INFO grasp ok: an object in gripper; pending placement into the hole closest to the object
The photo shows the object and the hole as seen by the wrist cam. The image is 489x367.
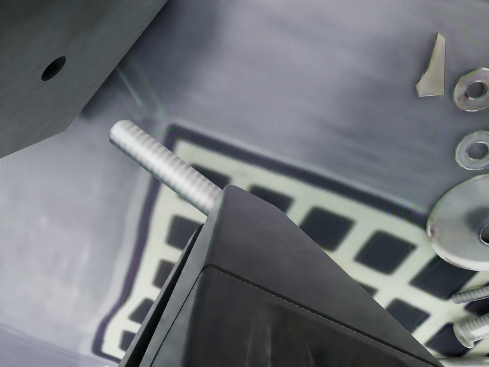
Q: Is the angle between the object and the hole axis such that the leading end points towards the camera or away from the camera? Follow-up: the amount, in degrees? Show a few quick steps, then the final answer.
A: If it were straight, the object would be seen about 82° from end-on
It's seen about 68° from end-on
Its tail end leans 82 - 68 = 14° towards the camera, so its leading end points away from the camera
So: away, 14 degrees
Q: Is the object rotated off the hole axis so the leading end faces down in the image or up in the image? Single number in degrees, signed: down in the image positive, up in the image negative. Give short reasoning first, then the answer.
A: Leading end at (116, 129)
20 mm back along its center line: (203, 194)
If it were straight, that would be at (198, 200)
The difference has a component of 8.0 px up in the image
At about 5.39 px/mm, that's 8.0 / 5.39 = 1.5 mm
Its tail end leans asin(1.5 / 20) = 4° that way, so its leading end points down in the image
So: 4
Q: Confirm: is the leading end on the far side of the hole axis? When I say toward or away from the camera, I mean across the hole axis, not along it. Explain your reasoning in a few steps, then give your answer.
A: Leading end at (116, 129), hole at (54, 68)
Gap along the axis ≈ 15.9 mm
Pushed straight in, it lands at (44, 66)
Its miss has a component of 7.9 px towards the camera
Scale that way ≈ 2.04 px/mm
Offset = 7.9 / 2.04 = 3.9 mm
So: no
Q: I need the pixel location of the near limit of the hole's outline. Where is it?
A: (49, 64)
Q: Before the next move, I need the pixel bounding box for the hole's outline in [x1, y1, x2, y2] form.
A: [41, 56, 66, 81]
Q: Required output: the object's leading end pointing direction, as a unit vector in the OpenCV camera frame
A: [-0.80, -0.60, 0.06]
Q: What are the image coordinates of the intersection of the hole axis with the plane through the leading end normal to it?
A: (121, 128)
